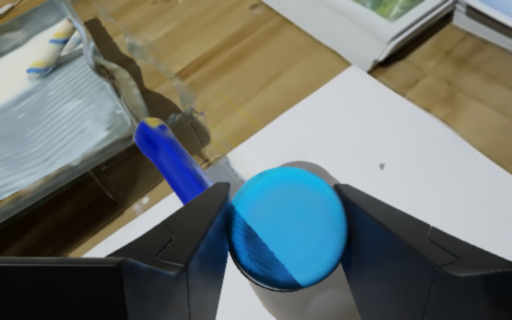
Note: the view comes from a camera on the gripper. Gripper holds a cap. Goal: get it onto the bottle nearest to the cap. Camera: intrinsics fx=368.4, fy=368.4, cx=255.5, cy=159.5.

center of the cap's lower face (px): (281, 233)
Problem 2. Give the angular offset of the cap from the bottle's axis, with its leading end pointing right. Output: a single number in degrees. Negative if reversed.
-11
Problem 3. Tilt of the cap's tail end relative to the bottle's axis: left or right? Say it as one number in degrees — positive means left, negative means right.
-11
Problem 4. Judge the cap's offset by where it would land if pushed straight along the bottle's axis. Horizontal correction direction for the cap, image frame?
right
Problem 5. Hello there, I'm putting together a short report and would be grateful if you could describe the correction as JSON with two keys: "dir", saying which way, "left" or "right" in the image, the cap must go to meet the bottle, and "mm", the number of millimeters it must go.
{"dir": "right", "mm": 8.1}
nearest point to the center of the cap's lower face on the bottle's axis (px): (294, 182)
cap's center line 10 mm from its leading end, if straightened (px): (276, 220)
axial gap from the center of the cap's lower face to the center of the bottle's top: 8.2 mm
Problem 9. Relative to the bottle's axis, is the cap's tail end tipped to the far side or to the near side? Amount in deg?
16 degrees to the near side
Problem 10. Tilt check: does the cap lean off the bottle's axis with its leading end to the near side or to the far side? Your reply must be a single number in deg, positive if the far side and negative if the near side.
16
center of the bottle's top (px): (297, 194)
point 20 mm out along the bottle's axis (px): (289, 163)
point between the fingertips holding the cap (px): (274, 199)
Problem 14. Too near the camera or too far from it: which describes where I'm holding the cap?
Too near the camera.
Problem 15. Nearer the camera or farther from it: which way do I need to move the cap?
Farther from it.
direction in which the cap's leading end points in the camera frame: [-0.05, 0.33, 0.94]
